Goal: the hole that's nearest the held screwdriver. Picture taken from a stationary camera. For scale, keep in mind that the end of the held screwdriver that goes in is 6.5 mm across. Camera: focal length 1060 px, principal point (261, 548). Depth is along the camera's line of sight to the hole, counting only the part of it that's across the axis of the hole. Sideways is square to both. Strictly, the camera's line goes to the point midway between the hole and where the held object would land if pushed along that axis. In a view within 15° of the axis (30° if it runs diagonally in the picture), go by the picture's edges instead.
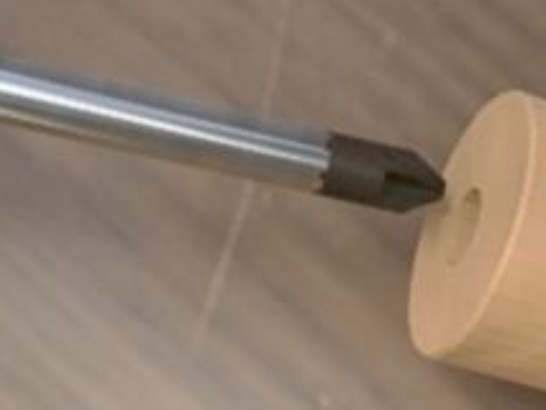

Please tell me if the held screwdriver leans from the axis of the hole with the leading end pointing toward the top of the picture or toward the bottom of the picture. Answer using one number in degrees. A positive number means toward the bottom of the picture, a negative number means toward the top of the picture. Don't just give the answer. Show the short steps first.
Leading end at (443, 190)
30 mm back along its center line: (169, 128)
If it were straight, that would be at (174, 105)
The difference has a component of 22.7 px toward the bottom of the picture
At about 10.31 px/mm, that's 22.7 / 10.31 = 2.2 mm
Its back end leans asin(2.2 / 30) = 4° that way, so its leading end points toward the top of the picture
Answer: -4
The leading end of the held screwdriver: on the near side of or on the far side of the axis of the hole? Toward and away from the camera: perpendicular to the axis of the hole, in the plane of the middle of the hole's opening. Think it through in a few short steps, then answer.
Leading end at (443, 190), hole at (462, 227)
Gap along the axis ≈ 1.6 mm
Pushed straight in, it lands at (456, 194)
Its miss has a component of 16.5 px to the far side
Scale that way ≈ 2.98 px/mm
Offset = 16.5 / 2.98 = 5.5 mm
Answer: far side
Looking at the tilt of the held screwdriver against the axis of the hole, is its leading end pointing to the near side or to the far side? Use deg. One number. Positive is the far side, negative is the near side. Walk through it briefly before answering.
If it were straight, the held screwdriver would be seen about 73° from end-on
It's seen about 78° from end-on
Its back end leans 78 - 73 = 5° to the far side, so its leading end points to the near side
Answer: -5
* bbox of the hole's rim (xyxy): [445, 187, 481, 266]
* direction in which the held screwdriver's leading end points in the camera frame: [0.98, 0.18, 0.11]
